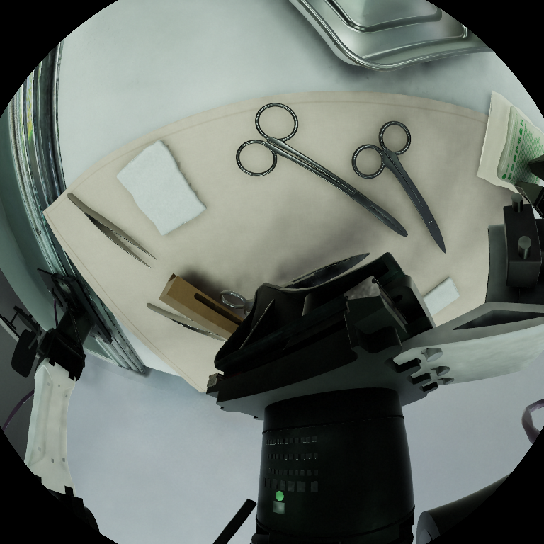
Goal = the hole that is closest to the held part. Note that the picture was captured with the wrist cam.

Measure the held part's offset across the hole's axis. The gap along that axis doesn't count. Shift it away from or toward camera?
Toward

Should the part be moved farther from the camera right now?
No

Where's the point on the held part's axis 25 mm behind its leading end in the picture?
[252, 304]

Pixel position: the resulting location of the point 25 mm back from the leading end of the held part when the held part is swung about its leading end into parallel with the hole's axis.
[252, 308]

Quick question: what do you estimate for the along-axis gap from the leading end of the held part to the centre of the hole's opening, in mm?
6 mm

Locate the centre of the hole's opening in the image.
[219, 310]

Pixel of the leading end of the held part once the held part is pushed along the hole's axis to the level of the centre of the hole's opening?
[235, 311]

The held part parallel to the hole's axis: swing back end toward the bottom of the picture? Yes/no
Yes

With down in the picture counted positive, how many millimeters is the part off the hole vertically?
3 mm

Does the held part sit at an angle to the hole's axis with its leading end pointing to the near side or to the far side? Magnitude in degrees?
Near side, 1.4°

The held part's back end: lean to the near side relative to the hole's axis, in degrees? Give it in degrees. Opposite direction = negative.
-1.4

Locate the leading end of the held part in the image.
[238, 310]
